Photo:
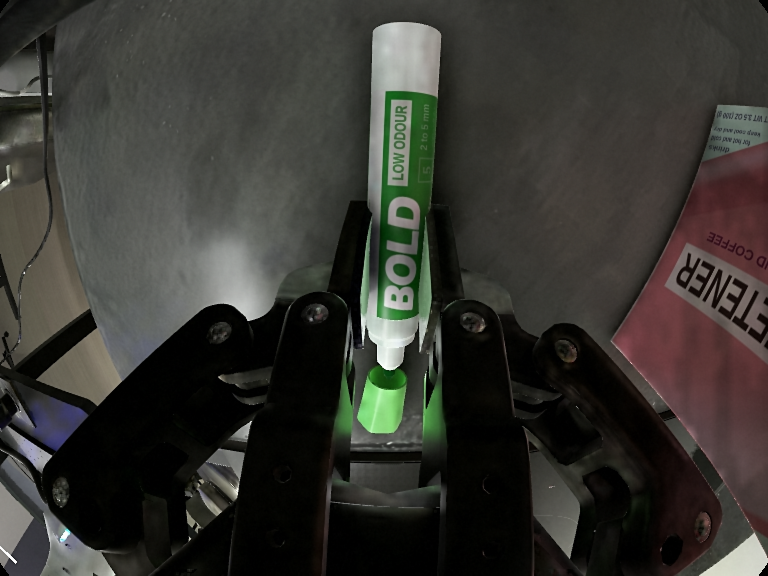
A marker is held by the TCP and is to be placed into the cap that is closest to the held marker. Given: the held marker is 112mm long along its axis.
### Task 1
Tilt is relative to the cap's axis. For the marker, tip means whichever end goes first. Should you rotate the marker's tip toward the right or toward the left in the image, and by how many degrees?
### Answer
Toward the left, 6°
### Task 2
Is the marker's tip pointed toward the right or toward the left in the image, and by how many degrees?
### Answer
Toward the right, 6°
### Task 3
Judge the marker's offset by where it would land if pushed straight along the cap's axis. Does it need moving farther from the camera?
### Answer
Yes.
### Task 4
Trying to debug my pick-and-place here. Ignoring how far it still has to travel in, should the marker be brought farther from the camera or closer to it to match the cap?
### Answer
Farther
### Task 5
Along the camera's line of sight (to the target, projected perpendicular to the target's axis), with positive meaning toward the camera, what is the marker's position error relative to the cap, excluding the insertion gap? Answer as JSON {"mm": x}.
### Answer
{"mm": 3.4}
